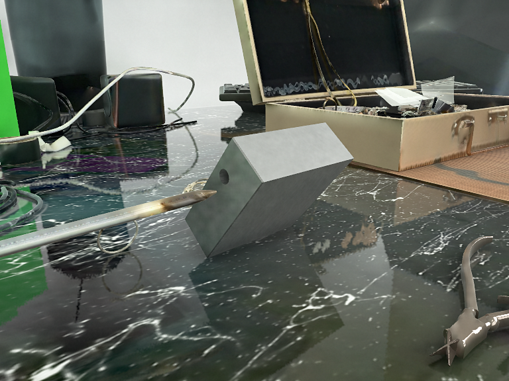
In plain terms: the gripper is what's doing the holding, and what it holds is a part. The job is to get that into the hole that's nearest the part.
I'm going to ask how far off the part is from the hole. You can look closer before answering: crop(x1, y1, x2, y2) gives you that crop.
crop(140, 130, 250, 240)
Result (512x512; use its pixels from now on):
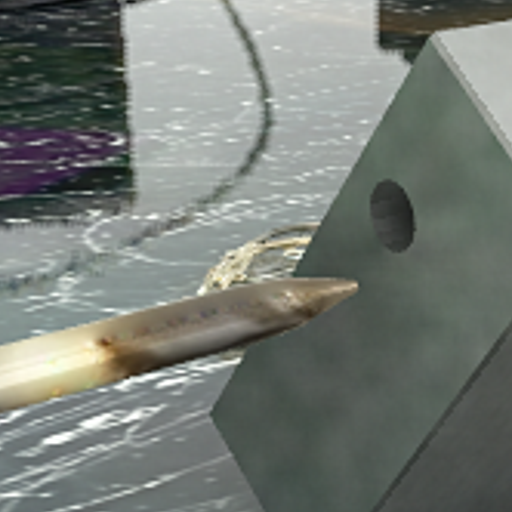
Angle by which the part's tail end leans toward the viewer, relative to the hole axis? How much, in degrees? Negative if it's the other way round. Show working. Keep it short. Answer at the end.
If it were straight, the part would be seen about 55° from end-on
It's seen about 67° from end-on
Its tail end leans 67 - 55 = 12° away from the viewer, so its leading end points toward the viewer
=> -12
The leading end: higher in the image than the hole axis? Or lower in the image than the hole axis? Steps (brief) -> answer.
Leading end at (355, 285), hole at (392, 216)
Gap along the axis ≈ 5.3 mm
Pushed straight in, it lands at (404, 273)
Its miss has a component of 58.0 px toward the bottom of the picture
Scale that way ≈ 11.61 px/mm
Offset = 58.0 / 11.61 = 5.0 mm
=> lower
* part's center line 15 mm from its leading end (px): (190, 328)
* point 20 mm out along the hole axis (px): (195, 262)
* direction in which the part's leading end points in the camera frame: [0.85, -0.23, 0.47]
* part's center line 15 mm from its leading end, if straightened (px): (205, 324)
